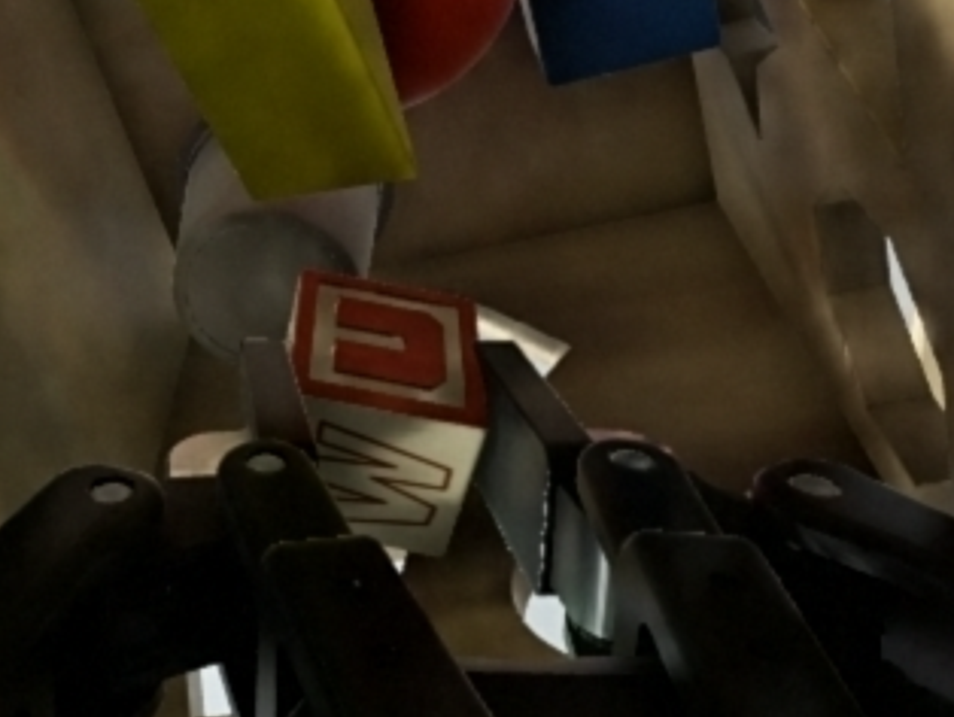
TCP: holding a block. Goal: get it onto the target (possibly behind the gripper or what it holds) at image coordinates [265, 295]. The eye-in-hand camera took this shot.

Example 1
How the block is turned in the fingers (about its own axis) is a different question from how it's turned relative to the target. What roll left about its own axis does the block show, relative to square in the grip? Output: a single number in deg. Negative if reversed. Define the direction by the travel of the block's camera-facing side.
-5.4
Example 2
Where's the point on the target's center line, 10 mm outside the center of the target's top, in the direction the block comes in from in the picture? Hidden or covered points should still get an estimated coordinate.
(260, 326)
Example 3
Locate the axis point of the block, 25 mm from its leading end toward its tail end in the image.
(369, 454)
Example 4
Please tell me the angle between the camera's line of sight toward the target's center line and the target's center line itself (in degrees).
34.5°
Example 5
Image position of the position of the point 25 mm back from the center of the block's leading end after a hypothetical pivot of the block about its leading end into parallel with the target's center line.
(371, 444)
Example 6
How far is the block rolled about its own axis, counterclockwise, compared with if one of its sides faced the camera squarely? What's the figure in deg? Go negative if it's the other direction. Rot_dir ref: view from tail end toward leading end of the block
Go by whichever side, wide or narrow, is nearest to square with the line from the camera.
-10.1
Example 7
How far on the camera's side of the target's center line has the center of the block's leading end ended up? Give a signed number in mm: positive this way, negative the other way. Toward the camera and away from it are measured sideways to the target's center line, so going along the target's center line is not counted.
2.3
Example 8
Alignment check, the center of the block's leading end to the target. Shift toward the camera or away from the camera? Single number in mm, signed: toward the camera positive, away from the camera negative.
-2.3
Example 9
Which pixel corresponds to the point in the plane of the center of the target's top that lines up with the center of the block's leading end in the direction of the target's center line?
(372, 296)
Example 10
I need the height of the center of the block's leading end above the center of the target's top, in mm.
15.6 mm
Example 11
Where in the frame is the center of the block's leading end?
(371, 346)
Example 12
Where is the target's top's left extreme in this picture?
(170, 285)
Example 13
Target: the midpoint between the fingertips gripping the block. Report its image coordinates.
(373, 397)
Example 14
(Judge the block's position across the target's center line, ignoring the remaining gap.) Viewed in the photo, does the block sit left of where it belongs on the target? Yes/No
No
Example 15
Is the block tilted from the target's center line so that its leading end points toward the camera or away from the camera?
toward
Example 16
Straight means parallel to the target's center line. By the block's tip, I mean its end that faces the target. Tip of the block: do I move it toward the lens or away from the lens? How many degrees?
Away from the lens, 4.9°
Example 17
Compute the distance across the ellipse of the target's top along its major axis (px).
194 px
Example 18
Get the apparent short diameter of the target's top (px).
160 px
